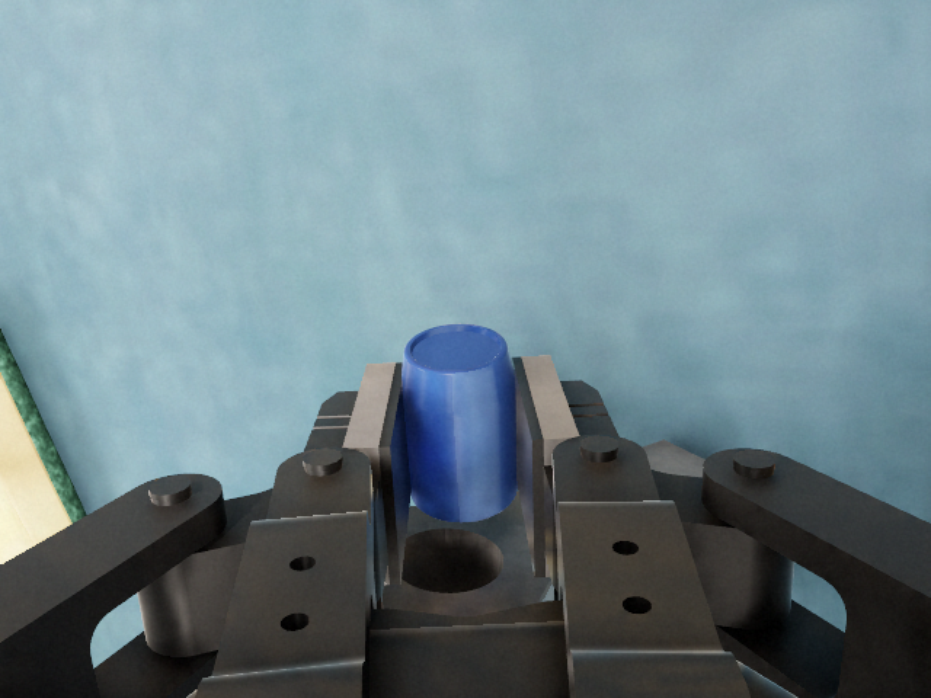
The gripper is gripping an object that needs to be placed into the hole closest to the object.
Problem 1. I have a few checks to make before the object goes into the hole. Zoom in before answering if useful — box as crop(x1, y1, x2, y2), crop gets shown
crop(280, 240, 710, 670)
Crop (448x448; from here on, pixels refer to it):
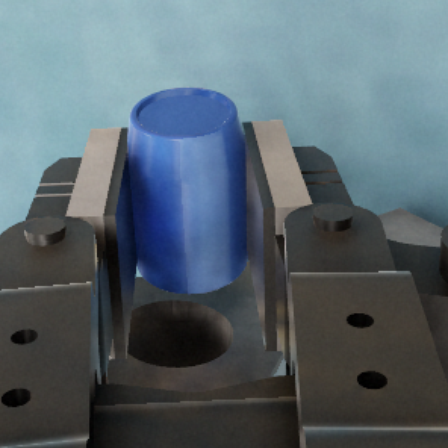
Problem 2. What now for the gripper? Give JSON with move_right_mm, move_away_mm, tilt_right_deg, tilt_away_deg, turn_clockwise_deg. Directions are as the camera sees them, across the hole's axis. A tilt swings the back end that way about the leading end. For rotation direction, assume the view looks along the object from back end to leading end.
{"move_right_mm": -2.5, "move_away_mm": -6.3, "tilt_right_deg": 4, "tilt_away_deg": 8, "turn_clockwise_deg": 0}
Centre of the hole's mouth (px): [175, 331]
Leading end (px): [192, 258]
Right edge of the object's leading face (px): [248, 257]
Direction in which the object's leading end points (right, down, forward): [0.05, 0.87, 0.48]
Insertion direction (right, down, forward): [-0.03, 0.94, 0.35]
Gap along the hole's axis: 10.6 mm
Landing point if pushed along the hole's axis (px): [190, 311]
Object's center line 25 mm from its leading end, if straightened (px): [196, 122]
